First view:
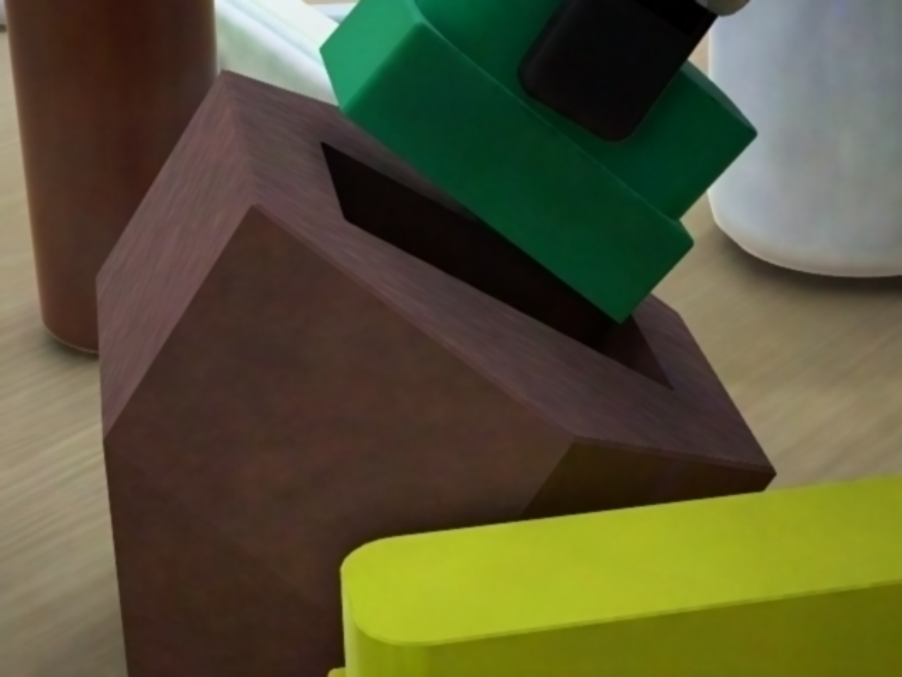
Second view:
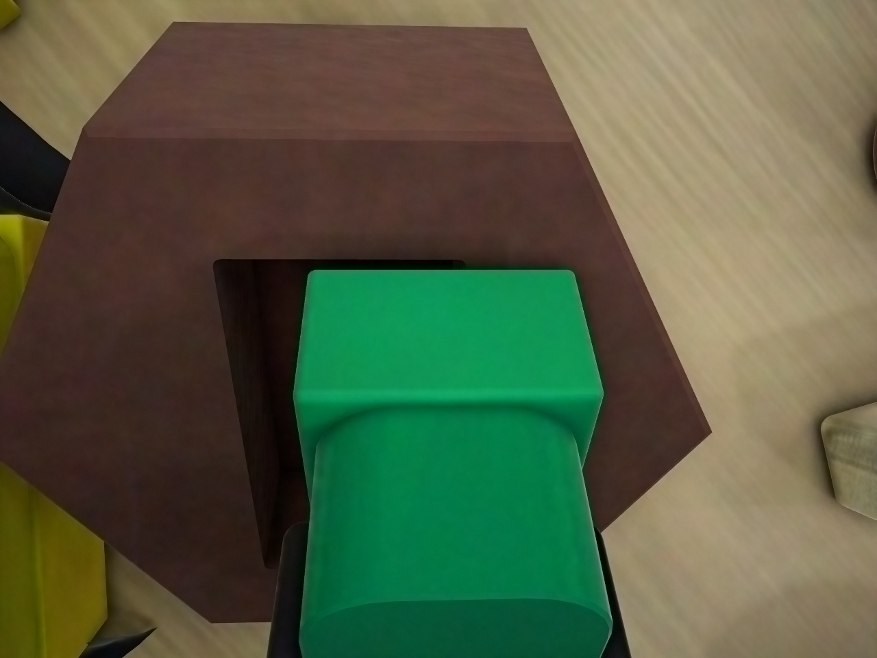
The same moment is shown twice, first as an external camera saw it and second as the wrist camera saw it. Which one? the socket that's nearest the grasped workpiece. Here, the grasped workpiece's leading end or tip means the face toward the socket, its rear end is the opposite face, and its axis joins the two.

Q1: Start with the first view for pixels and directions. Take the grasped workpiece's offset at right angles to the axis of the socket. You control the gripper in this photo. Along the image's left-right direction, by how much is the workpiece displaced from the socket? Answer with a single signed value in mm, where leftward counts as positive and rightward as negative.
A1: +11.1 mm
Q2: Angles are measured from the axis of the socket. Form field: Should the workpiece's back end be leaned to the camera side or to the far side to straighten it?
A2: The back end should be leaned 3° to the camera side.
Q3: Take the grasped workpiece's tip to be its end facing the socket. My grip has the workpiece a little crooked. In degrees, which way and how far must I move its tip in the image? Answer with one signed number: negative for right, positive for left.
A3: -8°
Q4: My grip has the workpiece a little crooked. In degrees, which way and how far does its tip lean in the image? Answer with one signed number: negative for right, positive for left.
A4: 8°
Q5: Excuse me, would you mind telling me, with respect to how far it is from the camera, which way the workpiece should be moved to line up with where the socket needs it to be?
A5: Nearer the camera
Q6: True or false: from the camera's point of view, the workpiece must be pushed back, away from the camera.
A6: False
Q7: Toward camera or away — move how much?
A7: 9.1 mm toward the camera.
